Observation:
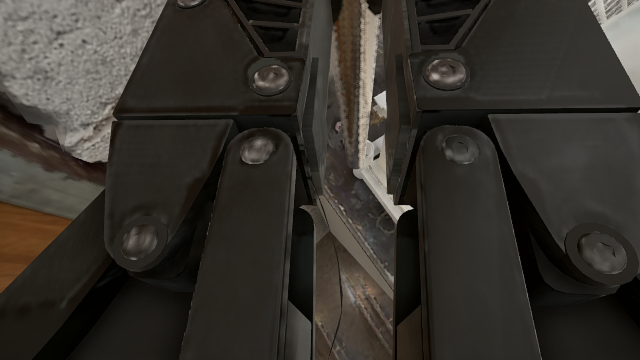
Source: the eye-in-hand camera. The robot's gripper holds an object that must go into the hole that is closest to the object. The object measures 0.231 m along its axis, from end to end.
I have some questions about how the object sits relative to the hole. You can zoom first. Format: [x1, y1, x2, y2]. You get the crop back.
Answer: [300, 120, 410, 230]
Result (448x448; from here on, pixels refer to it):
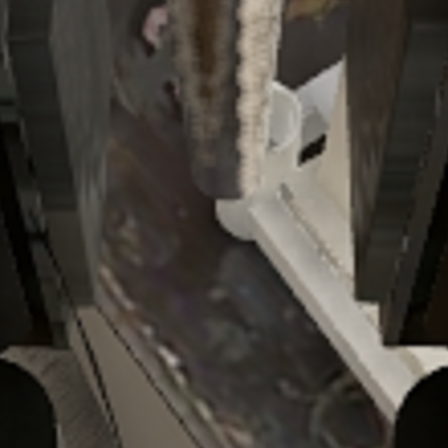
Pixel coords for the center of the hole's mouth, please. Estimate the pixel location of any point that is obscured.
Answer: [257, 117]
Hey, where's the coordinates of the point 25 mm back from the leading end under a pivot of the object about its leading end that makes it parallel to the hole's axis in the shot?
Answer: [226, 114]
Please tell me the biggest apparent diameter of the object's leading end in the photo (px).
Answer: 74
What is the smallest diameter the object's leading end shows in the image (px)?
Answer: 71
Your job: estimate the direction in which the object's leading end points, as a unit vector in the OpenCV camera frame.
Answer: [0.11, 0.15, 0.98]
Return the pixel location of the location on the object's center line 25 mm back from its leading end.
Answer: [227, 138]
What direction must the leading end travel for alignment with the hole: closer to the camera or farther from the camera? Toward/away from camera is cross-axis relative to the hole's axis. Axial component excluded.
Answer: farther
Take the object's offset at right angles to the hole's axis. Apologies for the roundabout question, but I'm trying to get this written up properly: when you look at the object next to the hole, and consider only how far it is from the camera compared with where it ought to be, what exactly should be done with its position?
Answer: Move it farther from the camera
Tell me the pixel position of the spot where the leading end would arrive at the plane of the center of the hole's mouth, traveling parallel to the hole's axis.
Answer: [228, 189]
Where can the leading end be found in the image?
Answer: [227, 165]
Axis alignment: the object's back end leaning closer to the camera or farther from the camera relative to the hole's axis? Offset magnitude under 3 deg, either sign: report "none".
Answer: closer
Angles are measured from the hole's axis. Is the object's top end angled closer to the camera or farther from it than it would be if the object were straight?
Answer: It's angled closer to the camera.
